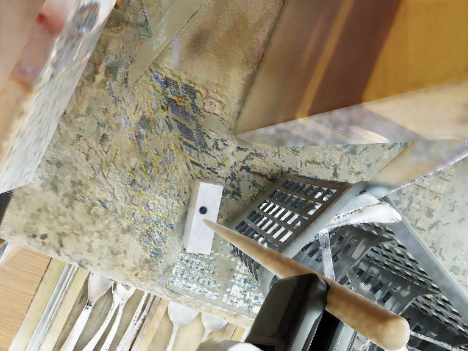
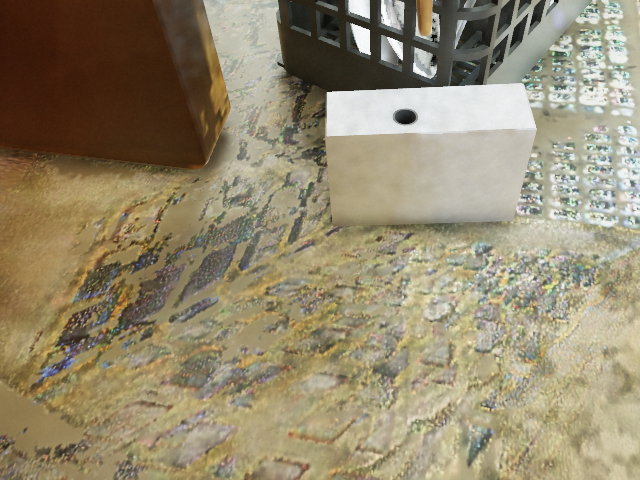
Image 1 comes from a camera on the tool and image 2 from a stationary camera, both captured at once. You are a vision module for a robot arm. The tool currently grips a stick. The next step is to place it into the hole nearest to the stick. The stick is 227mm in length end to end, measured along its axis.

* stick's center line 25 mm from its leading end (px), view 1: (211, 224)
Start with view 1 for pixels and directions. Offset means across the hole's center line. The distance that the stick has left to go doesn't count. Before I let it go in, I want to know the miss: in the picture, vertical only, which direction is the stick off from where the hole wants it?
Down
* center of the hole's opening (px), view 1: (203, 210)
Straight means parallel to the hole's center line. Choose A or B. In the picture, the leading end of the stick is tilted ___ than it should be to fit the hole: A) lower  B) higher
A
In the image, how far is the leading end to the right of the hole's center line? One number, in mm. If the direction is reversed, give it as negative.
-2.7
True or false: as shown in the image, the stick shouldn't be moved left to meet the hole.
True
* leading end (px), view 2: (425, 32)
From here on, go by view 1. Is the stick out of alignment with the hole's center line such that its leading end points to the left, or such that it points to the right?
left
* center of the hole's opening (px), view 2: (405, 116)
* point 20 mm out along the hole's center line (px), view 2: (408, 56)
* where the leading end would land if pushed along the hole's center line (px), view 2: (419, 121)
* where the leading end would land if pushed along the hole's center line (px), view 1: (199, 214)
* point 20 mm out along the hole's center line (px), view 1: (206, 214)
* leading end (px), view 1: (204, 220)
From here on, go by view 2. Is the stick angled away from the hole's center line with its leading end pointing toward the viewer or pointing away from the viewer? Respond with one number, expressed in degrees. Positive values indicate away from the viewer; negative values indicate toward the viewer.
-1
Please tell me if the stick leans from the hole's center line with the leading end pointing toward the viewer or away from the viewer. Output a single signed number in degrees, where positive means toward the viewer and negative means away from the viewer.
1
